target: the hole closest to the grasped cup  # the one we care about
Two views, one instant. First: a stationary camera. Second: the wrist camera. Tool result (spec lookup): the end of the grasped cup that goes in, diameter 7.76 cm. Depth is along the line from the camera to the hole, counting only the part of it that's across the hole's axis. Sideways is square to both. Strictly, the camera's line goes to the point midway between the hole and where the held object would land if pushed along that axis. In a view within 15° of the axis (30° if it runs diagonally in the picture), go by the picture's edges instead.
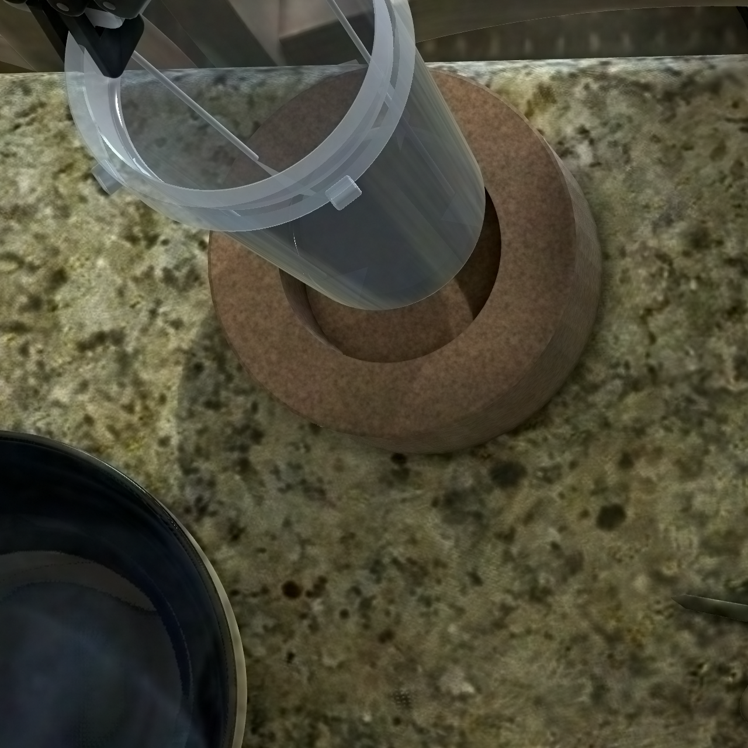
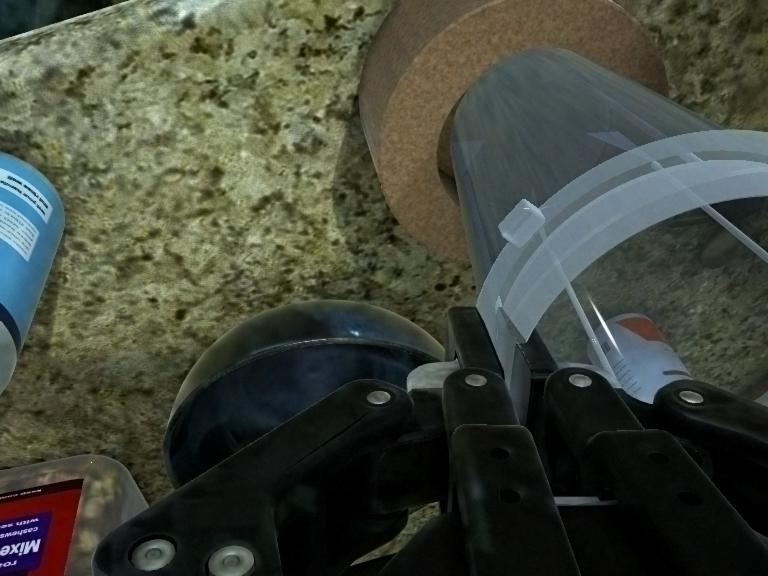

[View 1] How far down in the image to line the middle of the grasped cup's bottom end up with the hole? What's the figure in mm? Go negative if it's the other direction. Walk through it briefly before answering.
Leading end at [387, 212], hole at [388, 249]
Gap along the axis ≈ 10.3 mm
Pushed straight in, it lands at [393, 218]
Its miss has a component of 30.9 px up in the image
Scale that way ≈ 2.8 px/mm
Offset = 30.9 / 2.8 = 11.0 mm
So: +11.0
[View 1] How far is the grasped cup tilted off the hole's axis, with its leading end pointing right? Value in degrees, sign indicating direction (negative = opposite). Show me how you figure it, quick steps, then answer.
Leading end at [387, 212]
50 mm back along its center line: [342, 165]
If it were straight, that would be at [351, 184]
The difference has a component of 9.5 px left
At about 2.94 px/mm, that's 9.5 / 2.94 = 3.2 mm
Its back end leans asin(3.2 / 50) = 4° that way, so its leading end points right
So: +4
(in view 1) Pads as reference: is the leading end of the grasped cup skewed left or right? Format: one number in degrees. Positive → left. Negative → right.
+2
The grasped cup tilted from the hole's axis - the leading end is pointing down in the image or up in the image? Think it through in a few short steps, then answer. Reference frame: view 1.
Leading end at [387, 212]
50 mm back along its center line: [342, 165]
If it were straight, that would be at [351, 184]
The difference has a component of 19.2 px up in the image
At about 2.98 px/mm, that's 19.2 / 2.98 = 6.4 mm
Its back end leans asin(6.4 / 50) = 7° that way, so its leading end points down in the image
So: down
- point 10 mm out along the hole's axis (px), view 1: [381, 244]
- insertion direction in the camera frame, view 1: [0.24, 0.13, 0.96]
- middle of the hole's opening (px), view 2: [524, 146]
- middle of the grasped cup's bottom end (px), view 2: [533, 133]
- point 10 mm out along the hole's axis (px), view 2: [532, 156]
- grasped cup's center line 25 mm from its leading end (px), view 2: [549, 155]
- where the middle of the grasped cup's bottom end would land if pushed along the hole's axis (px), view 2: [525, 123]
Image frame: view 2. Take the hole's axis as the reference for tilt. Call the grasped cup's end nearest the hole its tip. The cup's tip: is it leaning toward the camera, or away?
away
